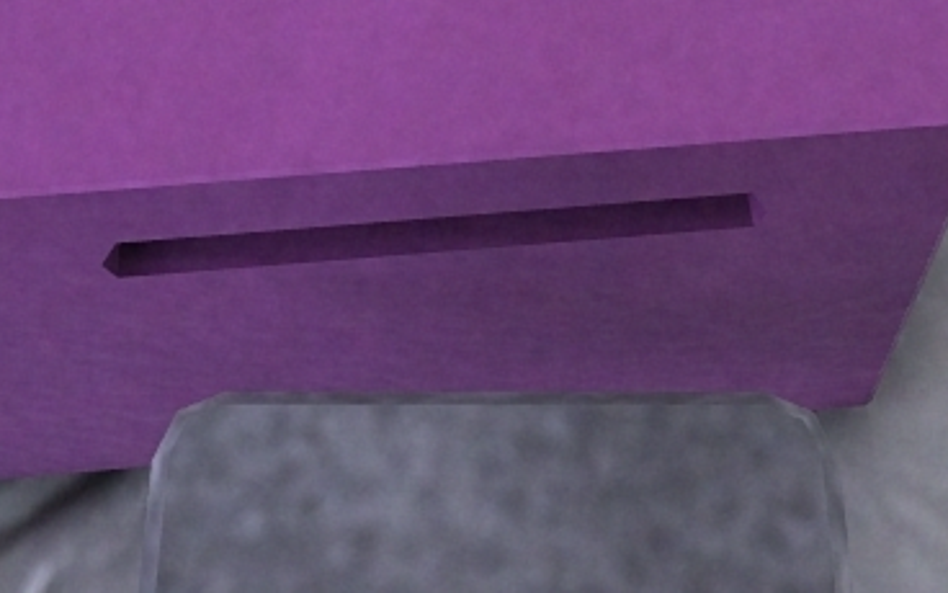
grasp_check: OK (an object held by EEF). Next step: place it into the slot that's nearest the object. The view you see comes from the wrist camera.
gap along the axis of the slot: 14.3 mm
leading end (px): [494, 391]
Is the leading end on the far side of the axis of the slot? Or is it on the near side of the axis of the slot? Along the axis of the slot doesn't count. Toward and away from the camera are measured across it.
far side
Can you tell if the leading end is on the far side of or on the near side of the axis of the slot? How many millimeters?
2.0 mm to the far side
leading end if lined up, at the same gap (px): [447, 386]
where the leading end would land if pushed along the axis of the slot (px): [481, 240]
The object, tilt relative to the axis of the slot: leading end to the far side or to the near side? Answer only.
near side
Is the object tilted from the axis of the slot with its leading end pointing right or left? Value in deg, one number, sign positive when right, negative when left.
+4.9
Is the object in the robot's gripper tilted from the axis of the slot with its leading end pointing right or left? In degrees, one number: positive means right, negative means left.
+4.9
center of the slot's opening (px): [437, 235]
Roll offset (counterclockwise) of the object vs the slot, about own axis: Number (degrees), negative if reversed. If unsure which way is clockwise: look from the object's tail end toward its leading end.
+0.2
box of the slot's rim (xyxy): [92, 191, 770, 278]
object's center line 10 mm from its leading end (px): [494, 508]
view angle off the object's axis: 73.3°
